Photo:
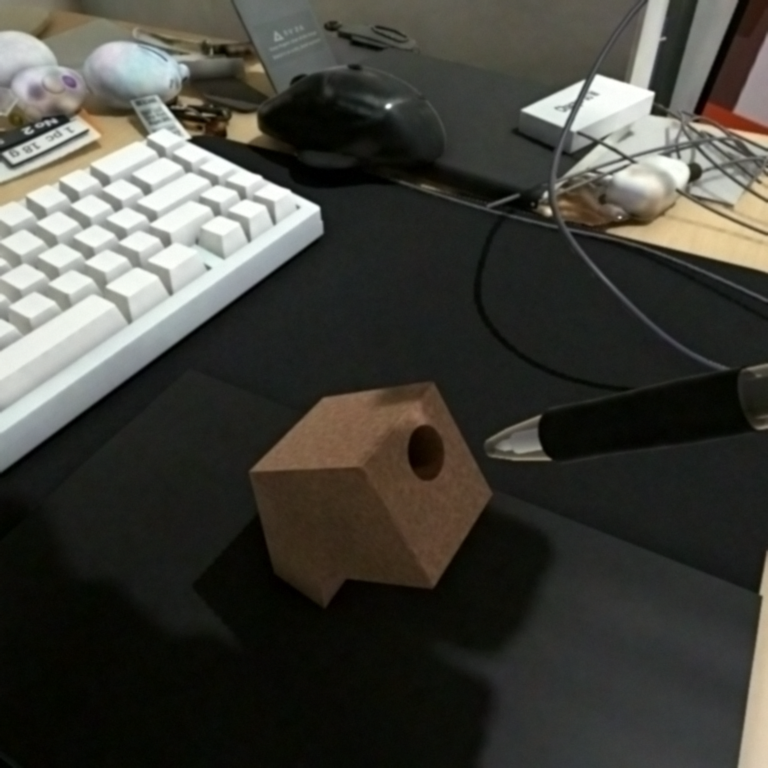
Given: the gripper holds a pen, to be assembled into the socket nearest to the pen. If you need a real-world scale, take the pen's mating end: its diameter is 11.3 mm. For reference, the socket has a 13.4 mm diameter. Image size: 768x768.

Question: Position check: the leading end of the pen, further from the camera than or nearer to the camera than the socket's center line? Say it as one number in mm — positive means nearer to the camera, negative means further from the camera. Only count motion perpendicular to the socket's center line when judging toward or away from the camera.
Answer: 0.3
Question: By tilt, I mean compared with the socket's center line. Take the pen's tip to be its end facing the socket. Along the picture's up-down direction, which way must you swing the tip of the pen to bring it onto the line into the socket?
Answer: Upward
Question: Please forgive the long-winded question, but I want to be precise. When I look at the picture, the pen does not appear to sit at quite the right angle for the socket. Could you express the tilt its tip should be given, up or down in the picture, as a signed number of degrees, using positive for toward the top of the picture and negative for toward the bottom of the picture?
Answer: +5.6°
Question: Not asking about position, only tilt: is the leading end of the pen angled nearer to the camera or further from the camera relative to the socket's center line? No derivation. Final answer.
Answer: further
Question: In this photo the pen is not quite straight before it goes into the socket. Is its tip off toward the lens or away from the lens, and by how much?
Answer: Away from the lens, 5.4°
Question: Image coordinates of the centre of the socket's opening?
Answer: (426, 452)
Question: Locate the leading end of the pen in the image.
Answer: (489, 448)
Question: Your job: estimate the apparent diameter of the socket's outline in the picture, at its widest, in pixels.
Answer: 57 px
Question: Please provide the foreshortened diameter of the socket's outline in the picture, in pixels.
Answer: 37 px
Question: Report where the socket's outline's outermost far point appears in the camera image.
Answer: (444, 451)
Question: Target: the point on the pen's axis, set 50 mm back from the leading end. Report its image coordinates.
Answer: (720, 404)
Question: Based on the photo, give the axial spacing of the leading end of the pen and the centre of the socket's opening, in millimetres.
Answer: 18.3 mm
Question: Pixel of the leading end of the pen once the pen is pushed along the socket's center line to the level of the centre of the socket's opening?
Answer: (425, 452)
